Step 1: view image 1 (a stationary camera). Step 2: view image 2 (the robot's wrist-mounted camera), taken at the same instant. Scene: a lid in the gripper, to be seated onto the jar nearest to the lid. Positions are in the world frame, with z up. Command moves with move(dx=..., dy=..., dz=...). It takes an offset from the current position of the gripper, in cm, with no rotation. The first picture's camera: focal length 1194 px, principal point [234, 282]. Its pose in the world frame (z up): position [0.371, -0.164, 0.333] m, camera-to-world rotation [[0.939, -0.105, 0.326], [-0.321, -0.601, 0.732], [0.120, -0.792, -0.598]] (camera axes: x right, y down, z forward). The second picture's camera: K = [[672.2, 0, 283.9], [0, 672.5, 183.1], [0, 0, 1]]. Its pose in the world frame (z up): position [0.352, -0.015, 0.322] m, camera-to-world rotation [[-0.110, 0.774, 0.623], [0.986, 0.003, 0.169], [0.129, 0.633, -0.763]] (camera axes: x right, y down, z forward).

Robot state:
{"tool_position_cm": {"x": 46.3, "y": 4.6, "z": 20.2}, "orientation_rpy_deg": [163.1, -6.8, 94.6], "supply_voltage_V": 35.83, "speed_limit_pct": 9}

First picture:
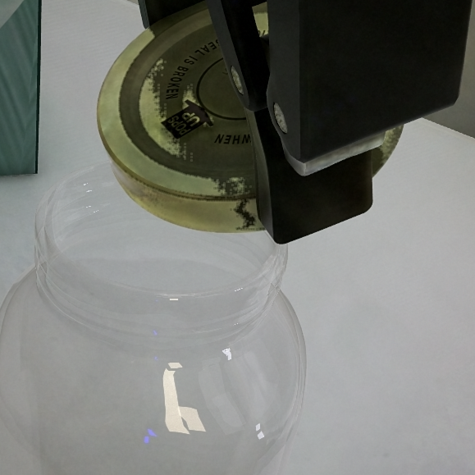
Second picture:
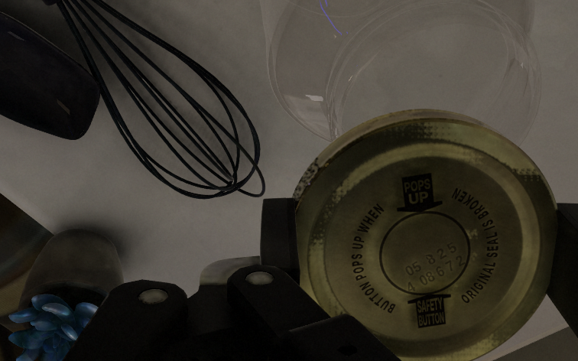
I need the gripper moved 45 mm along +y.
move(dx=0.0, dy=4.5, dz=0.0)
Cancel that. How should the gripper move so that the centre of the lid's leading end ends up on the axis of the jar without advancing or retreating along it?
move(dx=-1.4, dy=1.4, dz=0.0)
